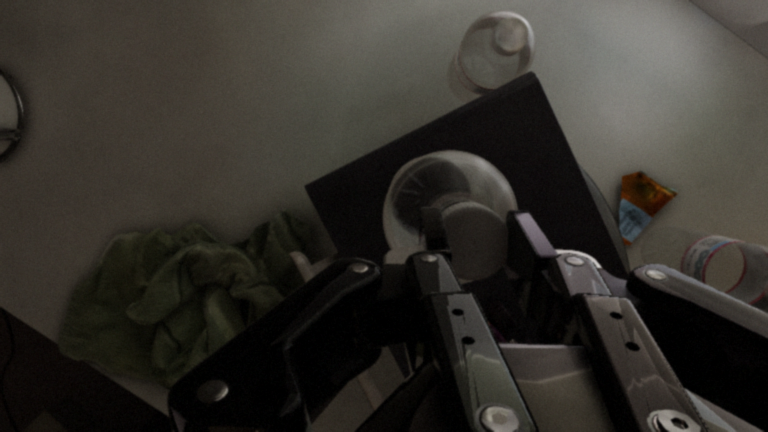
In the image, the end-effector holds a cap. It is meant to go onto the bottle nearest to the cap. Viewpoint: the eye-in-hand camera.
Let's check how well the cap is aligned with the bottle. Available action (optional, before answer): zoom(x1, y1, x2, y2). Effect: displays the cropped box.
zoom(390, 140, 550, 300)
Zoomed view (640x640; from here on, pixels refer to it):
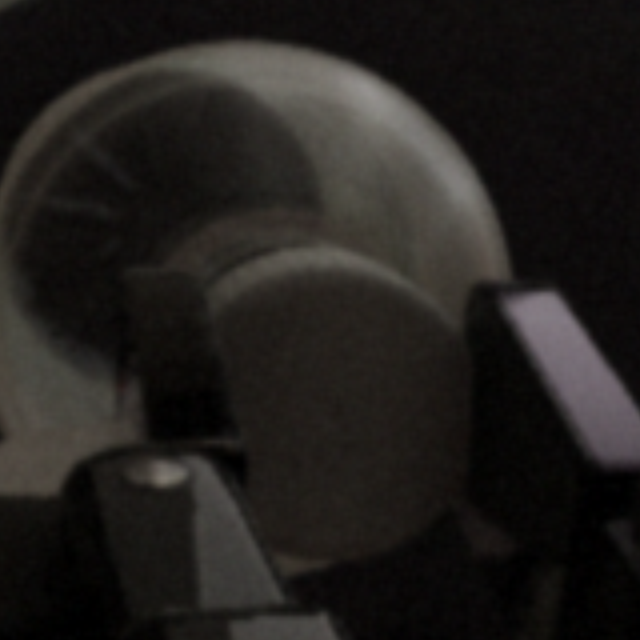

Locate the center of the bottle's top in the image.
(276, 352)

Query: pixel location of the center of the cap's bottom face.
(308, 392)

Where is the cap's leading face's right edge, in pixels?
(455, 392)

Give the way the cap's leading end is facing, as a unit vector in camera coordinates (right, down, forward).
[0.02, -0.11, 0.99]

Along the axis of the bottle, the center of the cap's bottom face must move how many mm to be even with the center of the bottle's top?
Hard to tell when looking along the axis: probably 7 to 27 mm. A side view would help.

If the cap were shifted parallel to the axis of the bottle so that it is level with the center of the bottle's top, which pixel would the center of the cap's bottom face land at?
(289, 369)

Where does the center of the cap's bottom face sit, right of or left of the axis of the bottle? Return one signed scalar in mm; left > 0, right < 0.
-1.4

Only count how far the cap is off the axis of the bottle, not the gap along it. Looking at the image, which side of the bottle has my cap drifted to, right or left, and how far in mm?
Right, 1.4 mm

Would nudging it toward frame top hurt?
No
